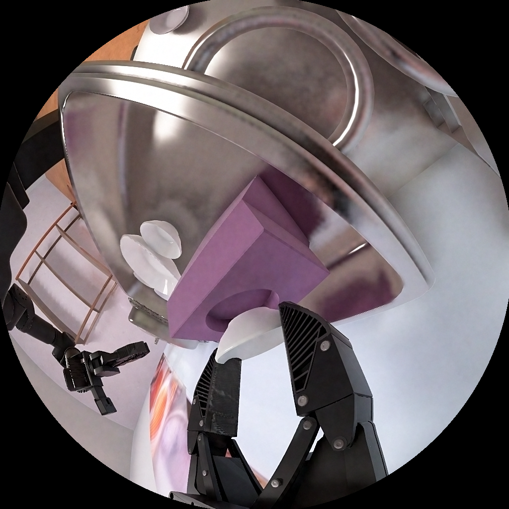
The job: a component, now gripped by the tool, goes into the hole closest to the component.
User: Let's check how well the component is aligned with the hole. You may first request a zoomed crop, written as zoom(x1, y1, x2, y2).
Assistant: zoom(180, 250, 330, 400)
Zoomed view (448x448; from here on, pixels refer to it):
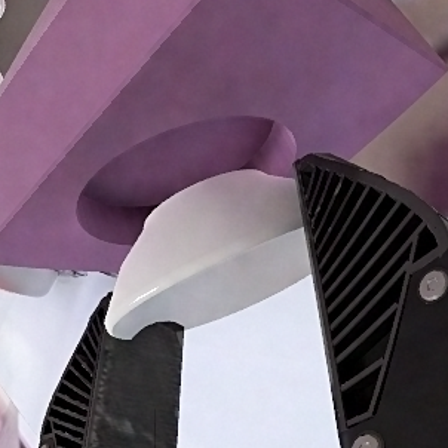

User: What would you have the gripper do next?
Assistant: Tilt the component's back end 2° left and 5° closer to the camera, pivoting on its leading end. Move the component 3 mm left and 1 mm farther from the camera. Then guide it straight in.

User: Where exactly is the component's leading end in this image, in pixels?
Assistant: x=207, y=206

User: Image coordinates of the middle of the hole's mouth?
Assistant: x=190, y=190

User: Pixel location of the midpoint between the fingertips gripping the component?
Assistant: x=230, y=238

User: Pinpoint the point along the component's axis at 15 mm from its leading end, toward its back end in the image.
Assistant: x=230, y=255

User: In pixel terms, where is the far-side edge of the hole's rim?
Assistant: x=208, y=231

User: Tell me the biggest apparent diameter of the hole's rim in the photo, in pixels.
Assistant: 231

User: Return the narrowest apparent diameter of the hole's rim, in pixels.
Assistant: 108

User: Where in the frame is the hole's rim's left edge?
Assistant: x=83, y=229

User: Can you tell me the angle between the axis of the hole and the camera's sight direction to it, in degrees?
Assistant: 63

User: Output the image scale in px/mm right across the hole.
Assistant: 3.7

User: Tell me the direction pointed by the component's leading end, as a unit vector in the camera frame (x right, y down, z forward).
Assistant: [-0.40, -0.68, 0.61]

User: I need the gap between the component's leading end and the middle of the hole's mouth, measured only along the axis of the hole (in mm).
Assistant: 7

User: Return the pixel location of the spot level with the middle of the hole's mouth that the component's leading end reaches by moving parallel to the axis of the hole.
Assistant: x=198, y=186

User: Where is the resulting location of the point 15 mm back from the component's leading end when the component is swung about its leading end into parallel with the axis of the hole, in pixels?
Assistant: x=228, y=255

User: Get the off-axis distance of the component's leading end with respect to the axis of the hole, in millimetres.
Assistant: 3
